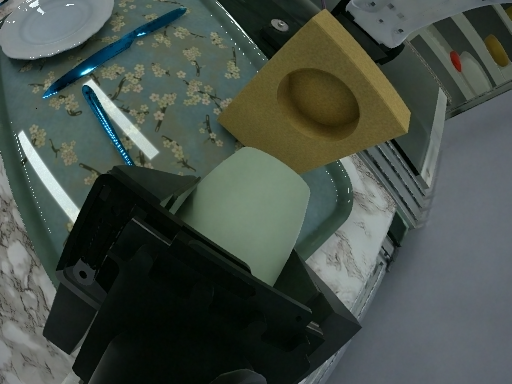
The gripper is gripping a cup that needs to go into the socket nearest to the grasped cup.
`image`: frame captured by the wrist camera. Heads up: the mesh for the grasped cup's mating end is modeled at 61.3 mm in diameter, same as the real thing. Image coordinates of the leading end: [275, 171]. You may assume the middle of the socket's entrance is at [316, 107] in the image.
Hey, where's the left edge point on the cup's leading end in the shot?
[241, 148]
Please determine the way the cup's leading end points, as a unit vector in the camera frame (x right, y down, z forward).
[0.55, -0.82, 0.14]
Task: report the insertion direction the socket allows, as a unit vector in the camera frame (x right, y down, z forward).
[0.50, -0.74, 0.45]
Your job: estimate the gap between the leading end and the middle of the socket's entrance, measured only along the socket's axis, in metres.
0.0575
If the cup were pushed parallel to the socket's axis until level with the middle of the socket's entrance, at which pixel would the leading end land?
[311, 116]
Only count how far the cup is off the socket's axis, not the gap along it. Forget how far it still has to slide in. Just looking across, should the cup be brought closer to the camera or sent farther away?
closer
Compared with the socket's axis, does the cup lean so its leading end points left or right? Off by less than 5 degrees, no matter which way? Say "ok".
ok
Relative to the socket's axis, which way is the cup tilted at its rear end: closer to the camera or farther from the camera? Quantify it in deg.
19 degrees farther
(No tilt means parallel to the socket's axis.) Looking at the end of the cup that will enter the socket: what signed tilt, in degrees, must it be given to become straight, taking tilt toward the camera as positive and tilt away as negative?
-19°
